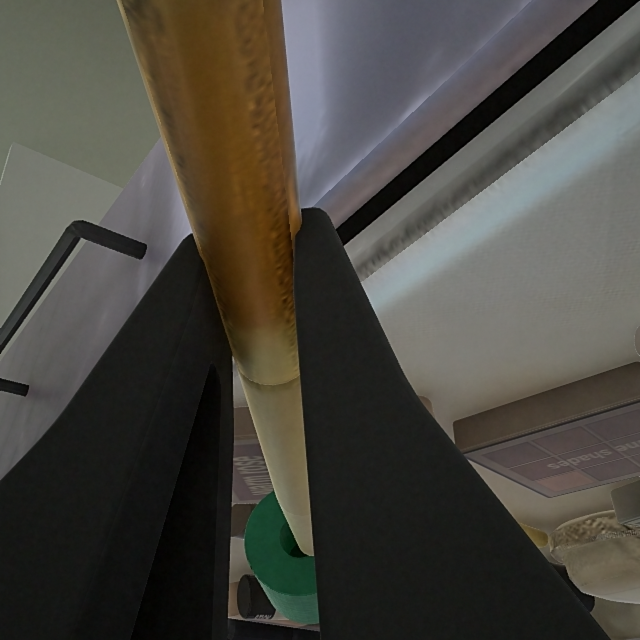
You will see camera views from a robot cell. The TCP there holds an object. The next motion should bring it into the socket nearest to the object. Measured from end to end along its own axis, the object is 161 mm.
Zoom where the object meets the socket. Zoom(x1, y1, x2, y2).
zoom(220, 450, 410, 640)
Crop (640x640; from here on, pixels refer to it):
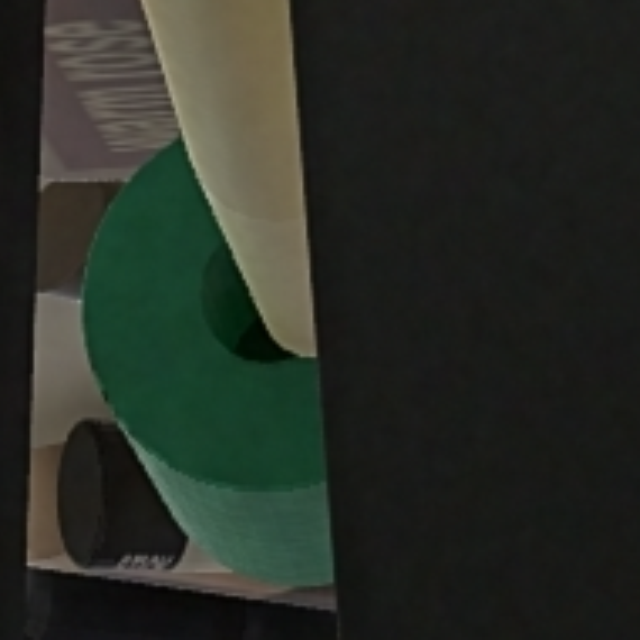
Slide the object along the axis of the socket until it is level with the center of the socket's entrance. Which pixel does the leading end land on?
(328, 372)
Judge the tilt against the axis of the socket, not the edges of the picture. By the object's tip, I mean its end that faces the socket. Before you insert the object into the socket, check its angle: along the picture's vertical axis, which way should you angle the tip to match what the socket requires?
Up
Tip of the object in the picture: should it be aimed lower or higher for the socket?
higher
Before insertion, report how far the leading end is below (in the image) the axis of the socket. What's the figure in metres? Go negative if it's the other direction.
0.0061
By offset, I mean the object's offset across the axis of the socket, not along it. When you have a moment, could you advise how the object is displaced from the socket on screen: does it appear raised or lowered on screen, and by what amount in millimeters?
Lowered, 6.1 mm
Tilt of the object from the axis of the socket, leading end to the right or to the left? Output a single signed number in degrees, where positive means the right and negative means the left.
1
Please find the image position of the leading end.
(314, 309)
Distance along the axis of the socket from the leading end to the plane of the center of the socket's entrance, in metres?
0.0182 m
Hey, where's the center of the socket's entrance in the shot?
(266, 291)
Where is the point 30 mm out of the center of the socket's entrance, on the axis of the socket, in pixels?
(232, 169)
